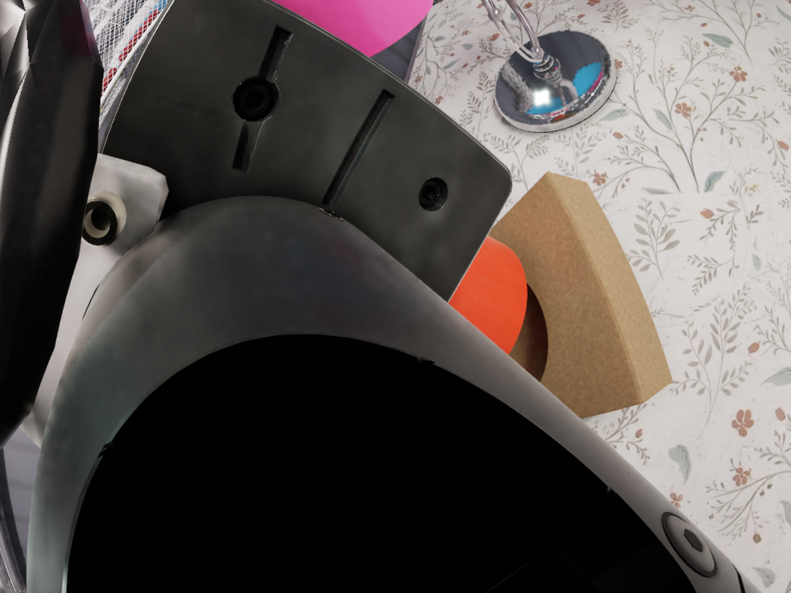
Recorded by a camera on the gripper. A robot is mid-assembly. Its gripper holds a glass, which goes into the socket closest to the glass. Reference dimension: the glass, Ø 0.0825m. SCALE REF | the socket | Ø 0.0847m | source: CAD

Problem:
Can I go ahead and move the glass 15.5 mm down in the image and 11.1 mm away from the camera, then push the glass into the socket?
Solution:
No. Tilt the glass's rear end 21° down in the image and 8° away from the camera, pivoting on its leading end. Then make that move, and guide it straight in.
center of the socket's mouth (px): x=494, y=336
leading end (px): x=465, y=313
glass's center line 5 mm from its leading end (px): x=459, y=310
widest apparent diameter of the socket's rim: 141 px
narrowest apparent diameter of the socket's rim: 91 px
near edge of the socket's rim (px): x=547, y=330
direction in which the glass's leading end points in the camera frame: [0.83, 0.31, 0.46]
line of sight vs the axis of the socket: 50°
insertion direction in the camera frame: [0.91, -0.07, 0.41]
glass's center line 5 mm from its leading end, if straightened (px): x=458, y=313
